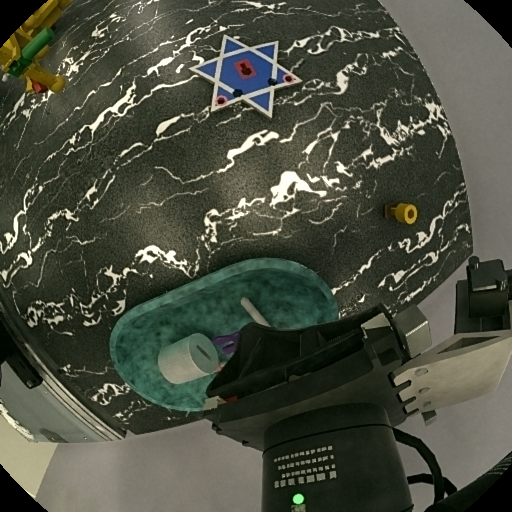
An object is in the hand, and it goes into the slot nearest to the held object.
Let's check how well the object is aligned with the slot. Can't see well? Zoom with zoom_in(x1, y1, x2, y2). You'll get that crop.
zoom_in(170, 300, 270, 400)
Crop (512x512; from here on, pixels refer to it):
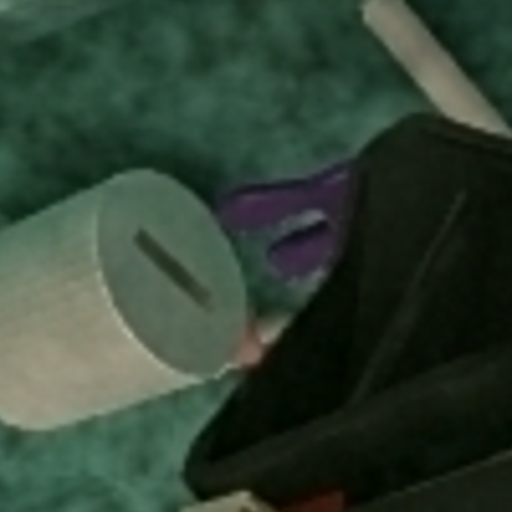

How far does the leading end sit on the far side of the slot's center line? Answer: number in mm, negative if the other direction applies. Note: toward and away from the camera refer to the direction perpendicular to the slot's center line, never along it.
-6.7

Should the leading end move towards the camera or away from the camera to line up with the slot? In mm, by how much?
6.7 mm away

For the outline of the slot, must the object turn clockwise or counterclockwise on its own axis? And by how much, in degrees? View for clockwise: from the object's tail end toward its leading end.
3° clockwise
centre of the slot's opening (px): (175, 272)
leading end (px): (250, 243)
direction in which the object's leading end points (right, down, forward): [-0.85, 0.49, 0.21]
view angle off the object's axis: 59°
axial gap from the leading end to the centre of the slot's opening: 22.6 mm
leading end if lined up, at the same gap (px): (268, 233)
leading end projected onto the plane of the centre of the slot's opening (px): (156, 281)
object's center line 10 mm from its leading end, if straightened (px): (294, 223)
